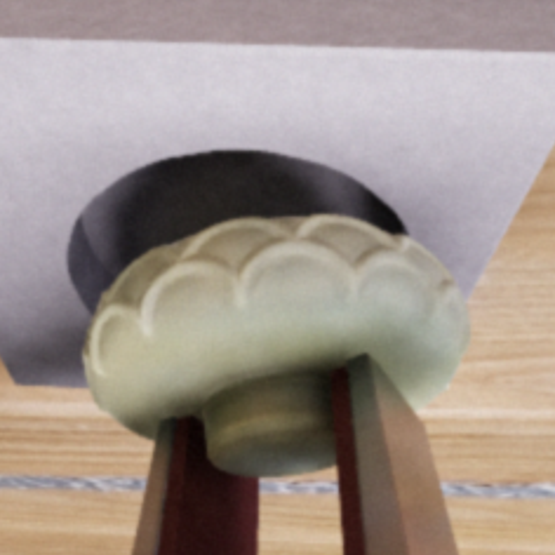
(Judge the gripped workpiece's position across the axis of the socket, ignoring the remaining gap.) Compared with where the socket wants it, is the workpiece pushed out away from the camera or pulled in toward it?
Pulled in
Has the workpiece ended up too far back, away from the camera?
No
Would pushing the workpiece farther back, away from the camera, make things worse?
No
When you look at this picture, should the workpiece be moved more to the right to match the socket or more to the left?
left
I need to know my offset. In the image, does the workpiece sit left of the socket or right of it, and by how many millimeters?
Right of it, 6 mm
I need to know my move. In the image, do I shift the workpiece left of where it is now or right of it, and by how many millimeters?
Left of it, 6 mm
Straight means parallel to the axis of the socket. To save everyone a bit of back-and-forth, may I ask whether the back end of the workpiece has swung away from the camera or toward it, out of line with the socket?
Away
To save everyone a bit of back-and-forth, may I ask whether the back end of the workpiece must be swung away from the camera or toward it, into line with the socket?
Toward
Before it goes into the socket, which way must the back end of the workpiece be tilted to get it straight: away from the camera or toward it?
The back end must be tilted 4° toward the camera.
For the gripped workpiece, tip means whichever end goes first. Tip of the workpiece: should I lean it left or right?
Right.
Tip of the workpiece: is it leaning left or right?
Left.
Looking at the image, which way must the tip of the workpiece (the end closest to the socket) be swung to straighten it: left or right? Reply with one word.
right
